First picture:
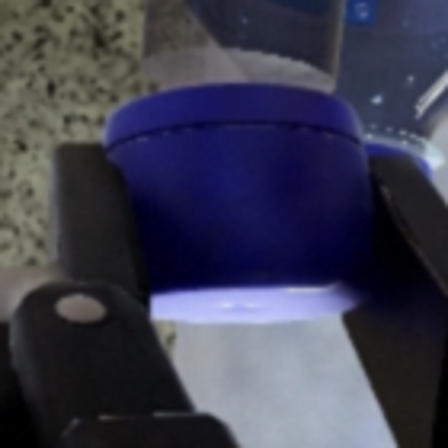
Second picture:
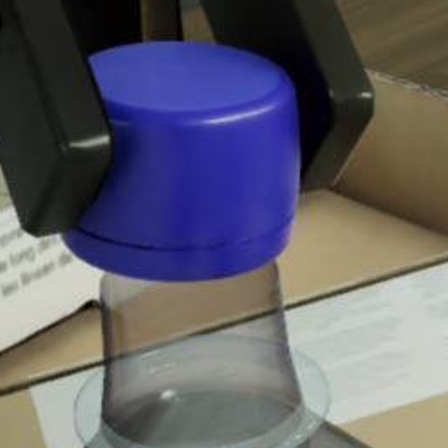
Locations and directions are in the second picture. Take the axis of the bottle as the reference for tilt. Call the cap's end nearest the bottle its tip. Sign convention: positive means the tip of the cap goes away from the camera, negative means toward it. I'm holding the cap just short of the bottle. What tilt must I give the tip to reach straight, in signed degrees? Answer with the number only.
5
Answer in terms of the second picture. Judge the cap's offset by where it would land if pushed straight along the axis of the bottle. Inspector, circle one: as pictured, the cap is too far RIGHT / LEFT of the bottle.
Left
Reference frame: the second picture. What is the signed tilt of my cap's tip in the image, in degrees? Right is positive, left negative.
-6°
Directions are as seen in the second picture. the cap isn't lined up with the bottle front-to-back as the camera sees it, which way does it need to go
forward, toward the camera
